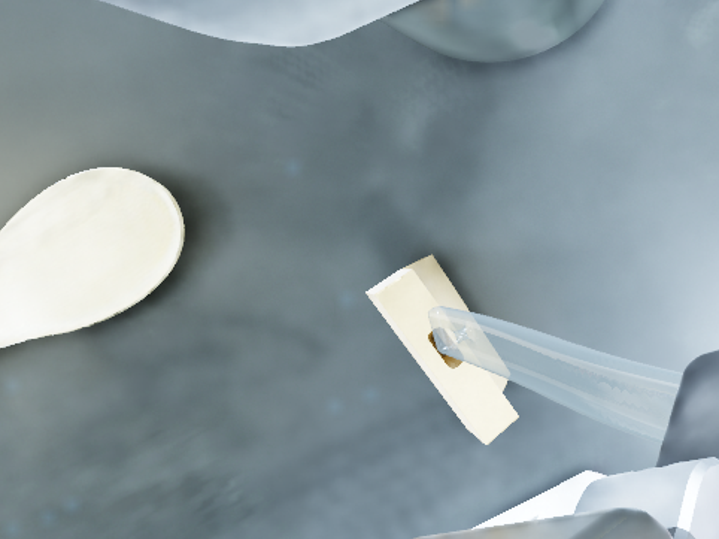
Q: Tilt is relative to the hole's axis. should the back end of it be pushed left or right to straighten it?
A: left
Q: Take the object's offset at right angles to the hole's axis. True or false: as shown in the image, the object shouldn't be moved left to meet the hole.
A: True
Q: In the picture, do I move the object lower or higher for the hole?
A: Move it lower in the picture.
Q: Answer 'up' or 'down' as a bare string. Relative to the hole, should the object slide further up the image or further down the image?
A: down
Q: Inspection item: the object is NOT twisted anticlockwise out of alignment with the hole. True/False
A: True
